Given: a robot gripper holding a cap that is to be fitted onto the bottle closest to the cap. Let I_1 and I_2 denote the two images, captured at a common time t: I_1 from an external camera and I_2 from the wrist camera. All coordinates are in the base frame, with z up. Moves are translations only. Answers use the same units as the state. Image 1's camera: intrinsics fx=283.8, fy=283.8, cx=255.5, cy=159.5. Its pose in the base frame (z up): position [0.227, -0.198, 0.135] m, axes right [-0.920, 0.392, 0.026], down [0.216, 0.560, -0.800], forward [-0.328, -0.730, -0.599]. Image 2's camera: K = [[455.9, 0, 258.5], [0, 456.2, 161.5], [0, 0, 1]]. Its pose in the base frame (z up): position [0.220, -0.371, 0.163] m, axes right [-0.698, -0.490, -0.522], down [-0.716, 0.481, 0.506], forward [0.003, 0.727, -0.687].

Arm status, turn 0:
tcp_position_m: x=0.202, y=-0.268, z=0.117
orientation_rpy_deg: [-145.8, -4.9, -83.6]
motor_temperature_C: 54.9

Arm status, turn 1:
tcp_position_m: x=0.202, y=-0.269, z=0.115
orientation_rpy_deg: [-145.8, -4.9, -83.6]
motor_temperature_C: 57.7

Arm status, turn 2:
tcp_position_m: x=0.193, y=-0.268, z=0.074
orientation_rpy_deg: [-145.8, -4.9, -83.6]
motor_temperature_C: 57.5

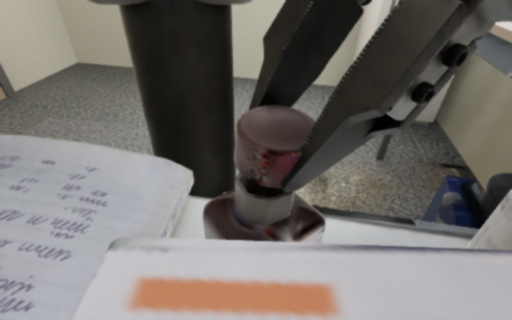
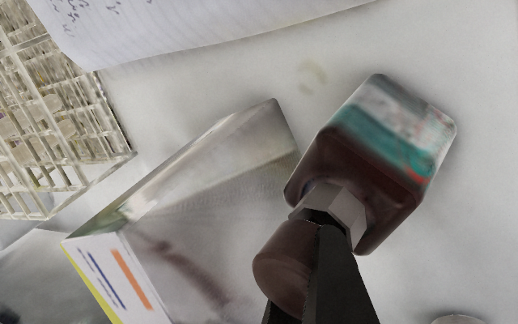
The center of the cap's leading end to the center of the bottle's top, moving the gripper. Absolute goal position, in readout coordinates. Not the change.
x=0.196, y=-0.268, z=0.067
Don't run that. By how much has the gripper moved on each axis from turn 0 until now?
x=-0.009, y=0.000, z=-0.043
